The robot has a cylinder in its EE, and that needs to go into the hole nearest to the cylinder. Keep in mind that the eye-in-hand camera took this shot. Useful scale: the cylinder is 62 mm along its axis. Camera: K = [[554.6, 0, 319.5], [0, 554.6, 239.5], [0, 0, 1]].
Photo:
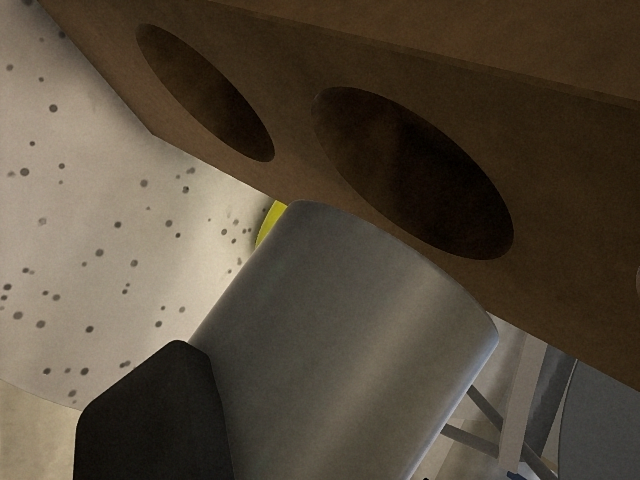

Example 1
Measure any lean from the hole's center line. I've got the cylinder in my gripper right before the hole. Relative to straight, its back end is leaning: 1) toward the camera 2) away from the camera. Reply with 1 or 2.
2
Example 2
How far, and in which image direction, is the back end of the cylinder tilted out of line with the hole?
4° to the right
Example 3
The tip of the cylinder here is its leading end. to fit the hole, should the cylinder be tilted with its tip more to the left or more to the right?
right
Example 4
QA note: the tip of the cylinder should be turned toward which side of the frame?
Right
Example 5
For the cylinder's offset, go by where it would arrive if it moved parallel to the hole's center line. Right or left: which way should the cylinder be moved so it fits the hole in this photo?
left
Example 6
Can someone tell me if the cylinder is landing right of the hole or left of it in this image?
It's landing right of it.
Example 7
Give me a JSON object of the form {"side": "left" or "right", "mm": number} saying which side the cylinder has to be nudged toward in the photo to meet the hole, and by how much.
{"side": "left", "mm": 8}
